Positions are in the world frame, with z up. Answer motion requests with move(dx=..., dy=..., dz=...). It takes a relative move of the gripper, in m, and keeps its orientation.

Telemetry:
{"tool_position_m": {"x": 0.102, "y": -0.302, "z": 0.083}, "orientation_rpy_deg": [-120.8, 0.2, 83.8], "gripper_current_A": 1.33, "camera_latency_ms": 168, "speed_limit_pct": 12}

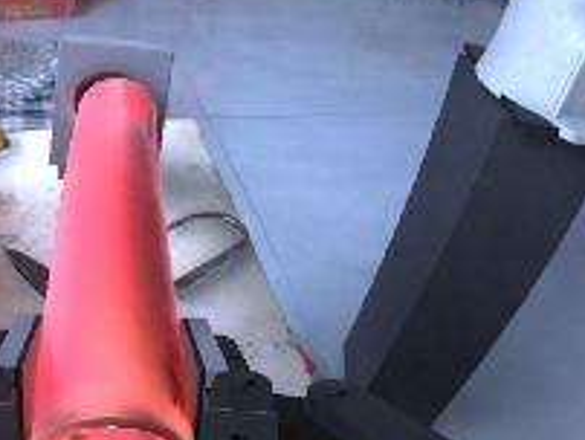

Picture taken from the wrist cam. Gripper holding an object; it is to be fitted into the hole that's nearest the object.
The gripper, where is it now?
{"x": 0.102, "y": -0.302, "z": 0.083}

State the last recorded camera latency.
168 ms

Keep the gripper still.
move(dx=0.000, dy=0.000, dz=0.000)
